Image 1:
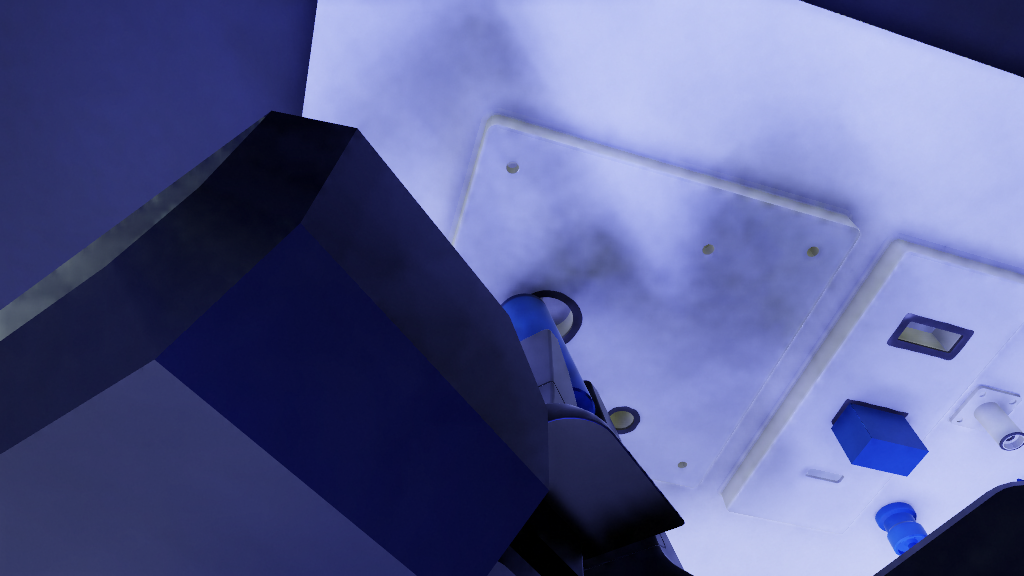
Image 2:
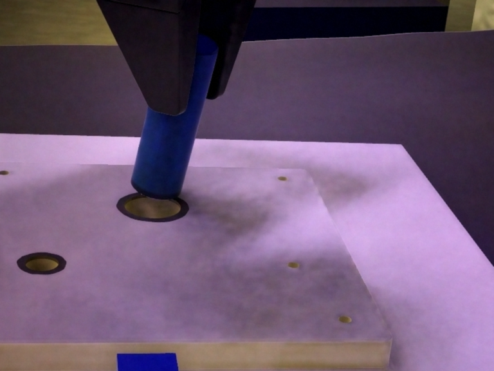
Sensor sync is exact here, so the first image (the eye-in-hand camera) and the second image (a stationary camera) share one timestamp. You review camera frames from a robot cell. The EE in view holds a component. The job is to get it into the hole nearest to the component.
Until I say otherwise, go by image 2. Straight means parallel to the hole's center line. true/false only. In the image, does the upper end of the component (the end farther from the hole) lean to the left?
false

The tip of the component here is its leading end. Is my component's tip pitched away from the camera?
Yes.

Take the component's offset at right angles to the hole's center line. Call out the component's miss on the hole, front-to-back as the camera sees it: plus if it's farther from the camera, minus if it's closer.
+8.1 mm

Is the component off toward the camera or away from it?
away

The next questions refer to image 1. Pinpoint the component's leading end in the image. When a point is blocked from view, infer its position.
[521, 316]

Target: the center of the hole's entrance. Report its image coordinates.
[545, 320]

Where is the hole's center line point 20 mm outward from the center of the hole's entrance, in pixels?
[548, 361]

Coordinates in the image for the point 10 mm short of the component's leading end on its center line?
[528, 333]

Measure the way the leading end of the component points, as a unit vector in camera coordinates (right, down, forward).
[-0.18, -0.43, 0.88]

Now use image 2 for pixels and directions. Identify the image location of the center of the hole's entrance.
[152, 206]

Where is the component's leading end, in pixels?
[155, 186]

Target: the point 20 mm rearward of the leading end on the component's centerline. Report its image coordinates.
[169, 131]

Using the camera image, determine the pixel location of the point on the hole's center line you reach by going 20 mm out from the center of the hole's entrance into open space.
[156, 145]

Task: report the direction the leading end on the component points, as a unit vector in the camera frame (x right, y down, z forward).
[-0.25, 0.84, 0.48]

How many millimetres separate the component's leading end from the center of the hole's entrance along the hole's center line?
2.9 mm

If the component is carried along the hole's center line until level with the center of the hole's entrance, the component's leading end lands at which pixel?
[155, 195]

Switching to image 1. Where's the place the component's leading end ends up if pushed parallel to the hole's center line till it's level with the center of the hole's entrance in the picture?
[521, 311]

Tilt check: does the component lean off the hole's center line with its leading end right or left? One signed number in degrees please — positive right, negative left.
-10.4

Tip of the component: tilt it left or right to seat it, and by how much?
Right by 10.4°

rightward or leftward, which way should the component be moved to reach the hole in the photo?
rightward

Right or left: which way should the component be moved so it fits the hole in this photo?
right
